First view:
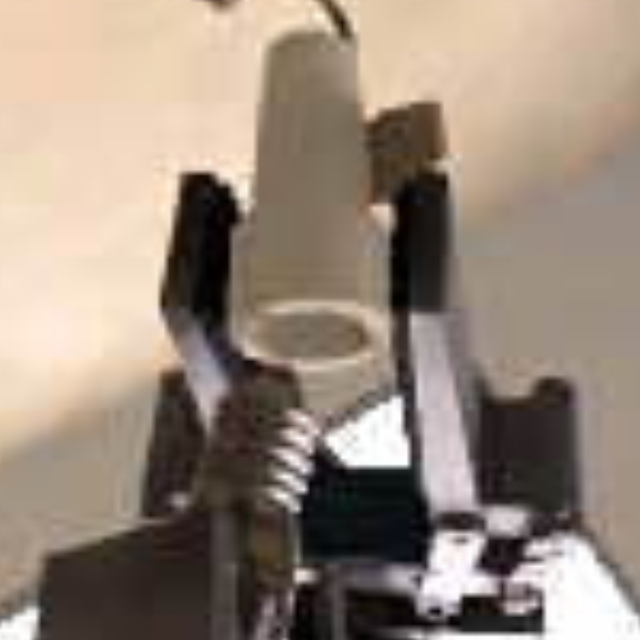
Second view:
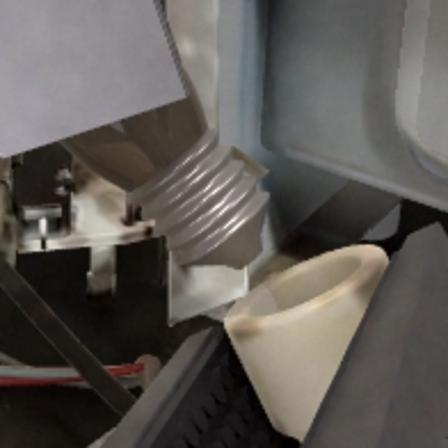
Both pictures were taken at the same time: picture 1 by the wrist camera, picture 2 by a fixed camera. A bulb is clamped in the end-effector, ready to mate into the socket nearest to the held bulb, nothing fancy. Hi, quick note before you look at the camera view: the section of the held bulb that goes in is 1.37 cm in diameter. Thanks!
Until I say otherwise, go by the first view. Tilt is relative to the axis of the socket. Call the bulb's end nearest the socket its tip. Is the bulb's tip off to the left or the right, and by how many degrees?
The right, 13°
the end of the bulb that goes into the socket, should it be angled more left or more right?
left
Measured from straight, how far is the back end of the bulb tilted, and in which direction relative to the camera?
4°, away from the camera
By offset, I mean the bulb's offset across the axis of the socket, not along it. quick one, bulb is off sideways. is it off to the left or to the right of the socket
to the left
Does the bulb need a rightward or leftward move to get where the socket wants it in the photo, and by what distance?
Rightward, 4.2 mm
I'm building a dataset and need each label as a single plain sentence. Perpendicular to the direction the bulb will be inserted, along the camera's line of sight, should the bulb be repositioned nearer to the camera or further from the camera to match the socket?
It should be repositioned nearer to the camera.
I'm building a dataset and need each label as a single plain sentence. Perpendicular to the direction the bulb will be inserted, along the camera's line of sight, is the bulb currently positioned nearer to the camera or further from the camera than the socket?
It is positioned further from the camera.
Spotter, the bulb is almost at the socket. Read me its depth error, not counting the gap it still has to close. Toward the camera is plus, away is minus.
-1.5 mm
